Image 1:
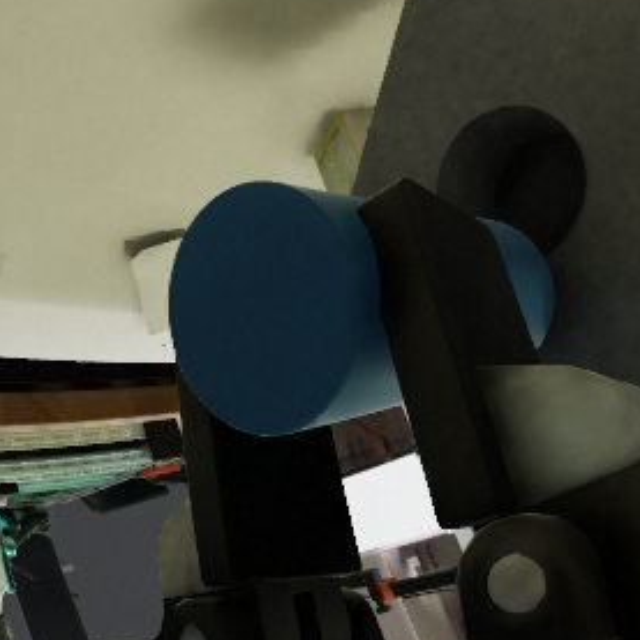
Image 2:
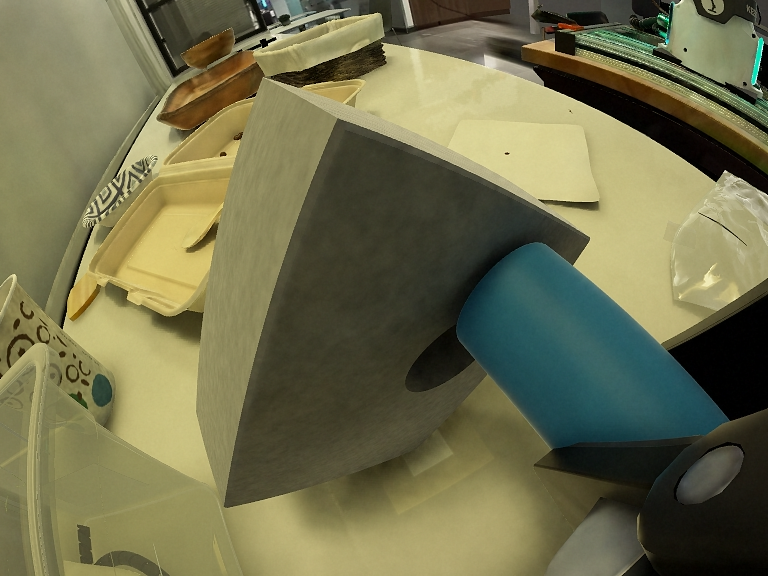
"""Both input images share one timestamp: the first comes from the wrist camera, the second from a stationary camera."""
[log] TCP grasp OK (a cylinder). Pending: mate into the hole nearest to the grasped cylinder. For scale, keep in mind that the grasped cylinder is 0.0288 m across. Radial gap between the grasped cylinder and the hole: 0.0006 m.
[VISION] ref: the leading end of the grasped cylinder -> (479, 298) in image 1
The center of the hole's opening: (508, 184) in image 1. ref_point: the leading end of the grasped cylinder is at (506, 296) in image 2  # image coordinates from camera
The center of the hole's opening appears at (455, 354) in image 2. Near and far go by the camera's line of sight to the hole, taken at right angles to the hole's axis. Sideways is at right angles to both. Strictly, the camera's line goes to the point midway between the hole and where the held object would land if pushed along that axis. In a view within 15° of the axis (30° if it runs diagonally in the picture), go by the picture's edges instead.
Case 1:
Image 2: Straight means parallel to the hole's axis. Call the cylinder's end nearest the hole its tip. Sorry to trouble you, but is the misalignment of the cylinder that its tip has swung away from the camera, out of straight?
Yes
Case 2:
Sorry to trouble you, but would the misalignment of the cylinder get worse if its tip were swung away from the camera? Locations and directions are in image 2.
Yes
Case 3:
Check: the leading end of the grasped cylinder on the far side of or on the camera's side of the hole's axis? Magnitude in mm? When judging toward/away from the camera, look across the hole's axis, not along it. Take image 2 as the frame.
Camera's side, 11 mm
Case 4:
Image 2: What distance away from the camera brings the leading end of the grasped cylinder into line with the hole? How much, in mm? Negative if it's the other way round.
11
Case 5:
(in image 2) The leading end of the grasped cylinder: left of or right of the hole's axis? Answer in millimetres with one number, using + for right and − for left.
18
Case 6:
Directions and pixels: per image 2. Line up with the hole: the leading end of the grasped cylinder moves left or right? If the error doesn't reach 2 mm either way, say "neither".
Left
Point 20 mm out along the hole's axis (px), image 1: (457, 167)
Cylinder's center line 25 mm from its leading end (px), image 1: (408, 303)
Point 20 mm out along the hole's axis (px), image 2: (504, 414)
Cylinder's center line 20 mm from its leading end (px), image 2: (569, 358)
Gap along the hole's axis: 2 mm
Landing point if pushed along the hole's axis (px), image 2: (499, 289)
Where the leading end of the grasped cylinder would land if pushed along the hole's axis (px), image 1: (484, 298)
